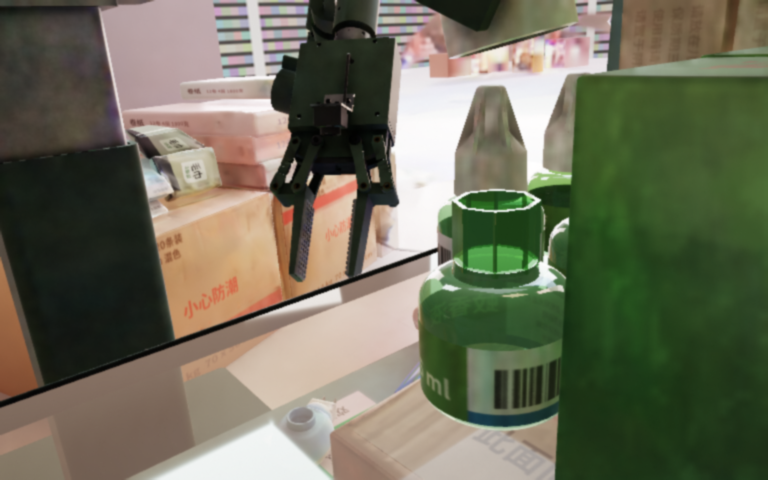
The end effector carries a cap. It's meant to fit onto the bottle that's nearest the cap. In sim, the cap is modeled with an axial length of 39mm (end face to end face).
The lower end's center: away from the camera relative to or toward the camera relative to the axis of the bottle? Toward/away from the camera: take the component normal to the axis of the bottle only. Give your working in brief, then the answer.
Lower end at x=512, y=42, bottle at x=495, y=200
Gap along the axis ≈ 36.5 mm
Pushed straight on, it lands at x=509, y=209
Its miss has a component of 9.5 px toward the camera
Scale that way ≈ 1.15 px/mm
Offset = 9.5 / 1.15 = 8.3 mm
Answer: Toward
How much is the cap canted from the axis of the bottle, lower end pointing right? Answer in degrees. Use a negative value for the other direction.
13
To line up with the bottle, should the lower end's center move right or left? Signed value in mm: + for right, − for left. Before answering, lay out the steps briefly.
Lower end at x=512, y=42, bottle at x=495, y=200
Gap along the axis ≈ 36.5 mm
Pushed straight on, it lands at x=509, y=209
Its miss has a component of 13.3 px right
Scale that way ≈ 4.29 px/mm
Offset = 13.3 / 4.29 = 3.1 mm
Answer: -3.1
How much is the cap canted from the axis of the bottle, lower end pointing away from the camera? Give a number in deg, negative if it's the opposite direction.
-3
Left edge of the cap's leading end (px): x=449, y=60
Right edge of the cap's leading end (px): x=578, y=23
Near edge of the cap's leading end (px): x=512, y=39
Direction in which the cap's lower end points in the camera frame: [0.26, 0.94, 0.23]
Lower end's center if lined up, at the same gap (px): x=497, y=42
